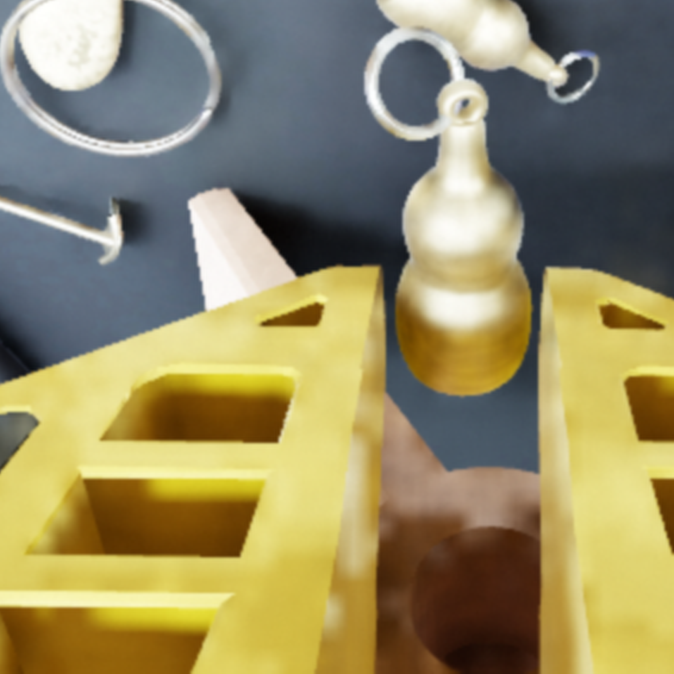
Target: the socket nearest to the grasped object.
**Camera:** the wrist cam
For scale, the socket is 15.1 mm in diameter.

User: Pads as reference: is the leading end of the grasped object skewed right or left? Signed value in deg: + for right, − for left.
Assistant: +1

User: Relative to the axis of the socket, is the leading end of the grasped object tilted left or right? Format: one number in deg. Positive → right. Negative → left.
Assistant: 0

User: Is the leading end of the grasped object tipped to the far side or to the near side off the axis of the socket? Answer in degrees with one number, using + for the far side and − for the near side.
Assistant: -1

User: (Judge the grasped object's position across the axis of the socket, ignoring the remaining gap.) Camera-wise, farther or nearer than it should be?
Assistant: Farther

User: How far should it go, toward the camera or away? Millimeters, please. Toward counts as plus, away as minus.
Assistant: +7.6 mm

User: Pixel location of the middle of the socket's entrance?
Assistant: [491, 597]

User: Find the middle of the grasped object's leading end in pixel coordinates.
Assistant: [463, 358]

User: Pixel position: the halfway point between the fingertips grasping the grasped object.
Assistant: [463, 300]

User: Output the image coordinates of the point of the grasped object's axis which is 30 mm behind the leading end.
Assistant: [462, 47]

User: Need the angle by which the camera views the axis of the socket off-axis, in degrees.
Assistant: 34 degrees

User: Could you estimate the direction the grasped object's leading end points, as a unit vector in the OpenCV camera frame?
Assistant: [0.01, 0.87, 0.50]

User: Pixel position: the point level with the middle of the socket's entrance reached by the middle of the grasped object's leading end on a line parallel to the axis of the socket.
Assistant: [464, 526]
